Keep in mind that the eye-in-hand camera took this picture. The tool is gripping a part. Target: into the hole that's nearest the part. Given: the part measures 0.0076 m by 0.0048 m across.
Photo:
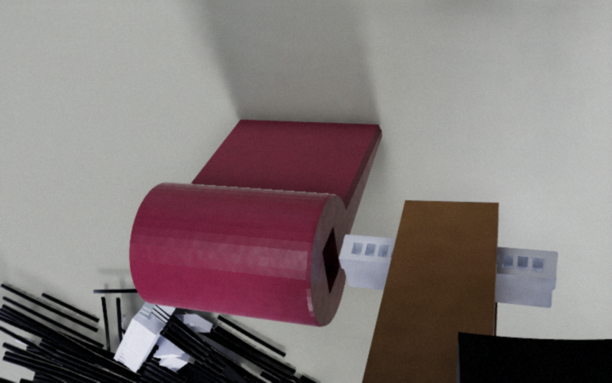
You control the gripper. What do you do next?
Turn the part 11° clockwise, as seen from its back end. Shift the part 0.0018 m farther from the camera. Then push it straight in.
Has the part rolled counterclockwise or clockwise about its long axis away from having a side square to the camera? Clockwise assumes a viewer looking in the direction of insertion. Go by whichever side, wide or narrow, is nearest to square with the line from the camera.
Clockwise
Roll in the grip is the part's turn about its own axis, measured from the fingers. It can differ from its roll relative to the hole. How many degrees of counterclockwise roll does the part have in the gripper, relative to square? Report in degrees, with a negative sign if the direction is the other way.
10
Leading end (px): (345, 260)
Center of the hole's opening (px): (331, 260)
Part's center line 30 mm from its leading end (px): (547, 279)
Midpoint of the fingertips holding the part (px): (453, 255)
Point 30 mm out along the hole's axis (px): (526, 280)
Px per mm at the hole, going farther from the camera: 1.7
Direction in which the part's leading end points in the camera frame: [-0.94, -0.06, 0.33]
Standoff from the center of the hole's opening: 0.0028 m
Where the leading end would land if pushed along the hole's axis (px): (328, 258)
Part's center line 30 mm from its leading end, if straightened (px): (546, 281)
